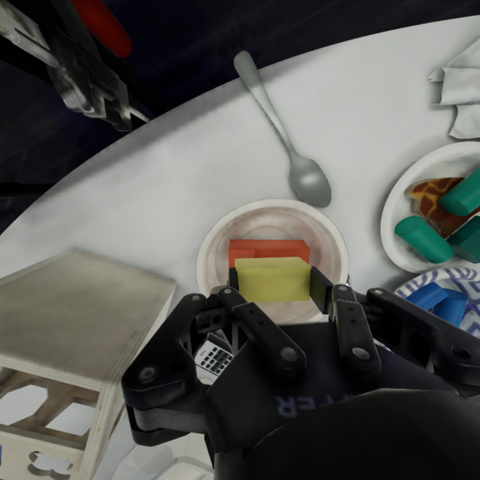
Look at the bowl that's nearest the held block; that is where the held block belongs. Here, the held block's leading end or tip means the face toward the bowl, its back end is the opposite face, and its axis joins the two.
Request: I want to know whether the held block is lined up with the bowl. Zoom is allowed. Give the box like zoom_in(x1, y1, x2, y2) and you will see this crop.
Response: zoom_in(180, 100, 460, 380)
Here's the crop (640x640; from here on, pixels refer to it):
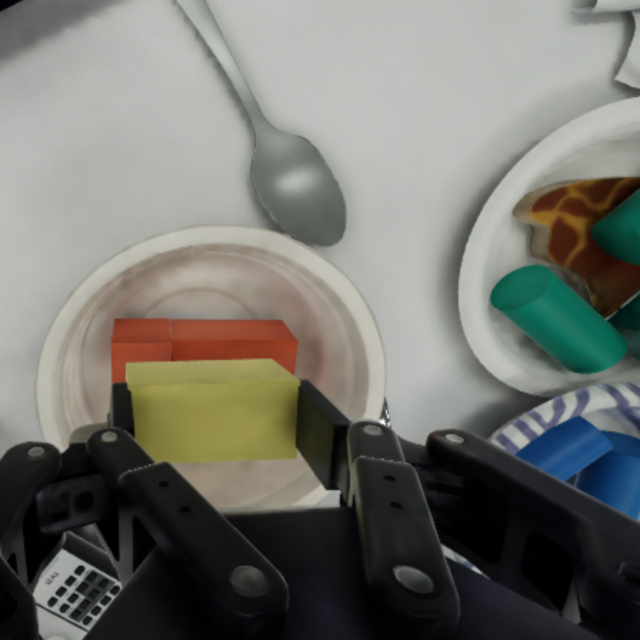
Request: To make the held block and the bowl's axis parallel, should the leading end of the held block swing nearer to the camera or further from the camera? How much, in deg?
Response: Nearer, 6°
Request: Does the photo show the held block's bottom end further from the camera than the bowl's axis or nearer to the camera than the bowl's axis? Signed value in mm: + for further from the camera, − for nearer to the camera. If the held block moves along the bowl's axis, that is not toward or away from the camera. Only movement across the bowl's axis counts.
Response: -12
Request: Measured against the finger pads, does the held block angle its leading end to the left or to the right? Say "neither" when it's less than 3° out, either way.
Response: neither
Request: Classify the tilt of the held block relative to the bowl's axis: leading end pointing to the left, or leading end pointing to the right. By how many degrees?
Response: Left, 5°
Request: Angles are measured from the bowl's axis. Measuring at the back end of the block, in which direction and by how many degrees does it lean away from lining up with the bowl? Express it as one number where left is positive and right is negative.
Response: -5°
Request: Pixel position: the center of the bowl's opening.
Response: x=210, y=401
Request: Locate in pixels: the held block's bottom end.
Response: x=199, y=394
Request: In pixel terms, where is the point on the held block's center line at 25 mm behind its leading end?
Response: x=211, y=418
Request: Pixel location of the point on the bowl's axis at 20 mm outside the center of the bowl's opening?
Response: x=218, y=424
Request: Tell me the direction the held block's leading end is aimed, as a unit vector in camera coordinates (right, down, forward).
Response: [-0.05, -0.18, 0.98]
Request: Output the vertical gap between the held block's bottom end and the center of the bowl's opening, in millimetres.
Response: 14 mm
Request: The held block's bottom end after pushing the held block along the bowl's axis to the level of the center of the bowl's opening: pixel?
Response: x=194, y=379
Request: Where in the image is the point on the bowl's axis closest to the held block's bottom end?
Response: x=215, y=417
